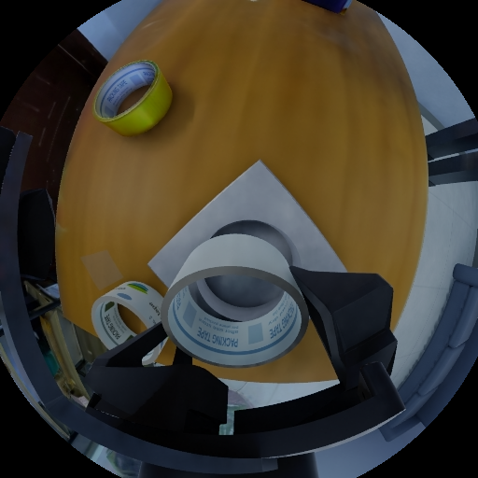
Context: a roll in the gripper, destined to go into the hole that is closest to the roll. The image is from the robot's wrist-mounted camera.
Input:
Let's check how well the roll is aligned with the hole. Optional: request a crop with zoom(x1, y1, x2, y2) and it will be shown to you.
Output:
zoom(130, 130, 340, 340)
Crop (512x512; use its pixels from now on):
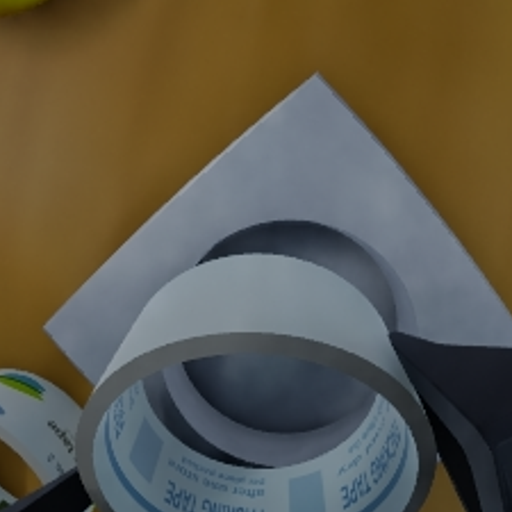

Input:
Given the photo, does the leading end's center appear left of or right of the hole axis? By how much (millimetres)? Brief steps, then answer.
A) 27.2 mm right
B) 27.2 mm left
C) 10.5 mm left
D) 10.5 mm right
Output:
Leading end at (259, 384), hole at (290, 353)
Gap along the axis ≈ 12.1 mm
Pushed straight in, it lands at (260, 370)
Its miss has a component of 31.3 px left
Scale that way ≈ 2.98 px/mm
Offset = 31.3 / 2.98 = 10.5 mm
Final answer: C

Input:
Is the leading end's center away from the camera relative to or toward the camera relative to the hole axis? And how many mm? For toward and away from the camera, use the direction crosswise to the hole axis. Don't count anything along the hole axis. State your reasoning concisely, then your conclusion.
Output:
Leading end at (259, 384), hole at (290, 353)
Gap along the axis ≈ 12.1 mm
Pushed straight in, it lands at (260, 370)
Its miss has a component of 15.5 px away from the camera
Scale that way ≈ 2.8 px/mm
Offset = 15.5 / 2.8 = 5.5 mm
Final answer: away, 5.5 mm

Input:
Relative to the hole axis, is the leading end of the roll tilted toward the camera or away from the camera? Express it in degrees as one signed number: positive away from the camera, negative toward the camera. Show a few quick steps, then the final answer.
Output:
If it were straight, the roll would be seen about 22° from end-on
It's seen about 35° from end-on
Its tail end leans 35 - 22 = 13° away from the camera, so its leading end points toward the camera
Final answer: -13

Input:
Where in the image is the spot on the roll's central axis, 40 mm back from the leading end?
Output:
(254, 476)

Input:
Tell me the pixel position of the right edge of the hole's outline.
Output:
(418, 344)

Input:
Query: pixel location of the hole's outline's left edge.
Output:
(160, 358)

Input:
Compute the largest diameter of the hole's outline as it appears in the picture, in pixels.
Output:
259 px

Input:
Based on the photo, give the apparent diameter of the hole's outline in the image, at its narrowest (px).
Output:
245 px

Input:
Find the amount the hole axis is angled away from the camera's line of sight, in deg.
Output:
18°

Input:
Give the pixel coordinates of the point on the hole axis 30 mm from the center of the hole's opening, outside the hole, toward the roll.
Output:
(296, 387)

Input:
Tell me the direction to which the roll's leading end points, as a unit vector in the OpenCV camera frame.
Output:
[0.02, -0.34, 0.94]

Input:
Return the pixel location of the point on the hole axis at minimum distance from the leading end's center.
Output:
(292, 365)
